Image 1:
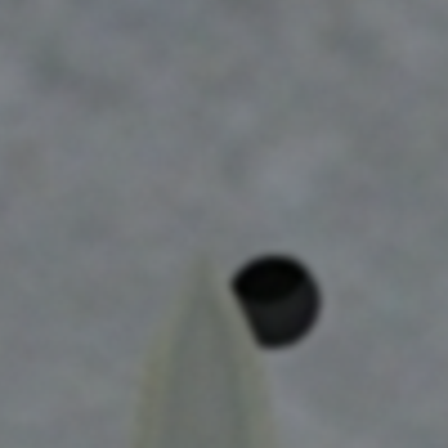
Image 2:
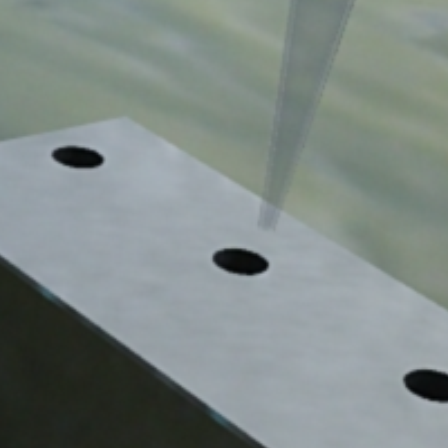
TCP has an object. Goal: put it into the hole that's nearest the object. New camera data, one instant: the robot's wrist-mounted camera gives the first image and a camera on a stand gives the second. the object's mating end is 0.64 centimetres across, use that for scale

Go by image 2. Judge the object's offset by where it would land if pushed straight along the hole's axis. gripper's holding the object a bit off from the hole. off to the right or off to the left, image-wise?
to the right

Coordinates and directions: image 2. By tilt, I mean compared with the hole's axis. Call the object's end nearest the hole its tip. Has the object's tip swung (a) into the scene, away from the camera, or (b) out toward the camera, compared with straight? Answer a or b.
b

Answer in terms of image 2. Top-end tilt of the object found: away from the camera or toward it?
The top end is tilted 3.8° away from the camera.

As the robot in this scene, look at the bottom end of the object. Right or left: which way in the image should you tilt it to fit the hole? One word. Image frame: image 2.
right

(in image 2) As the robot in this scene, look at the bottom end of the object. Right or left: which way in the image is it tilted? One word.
left

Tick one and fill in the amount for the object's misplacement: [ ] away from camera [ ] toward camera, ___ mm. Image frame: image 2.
Toward camera, 6.2 mm
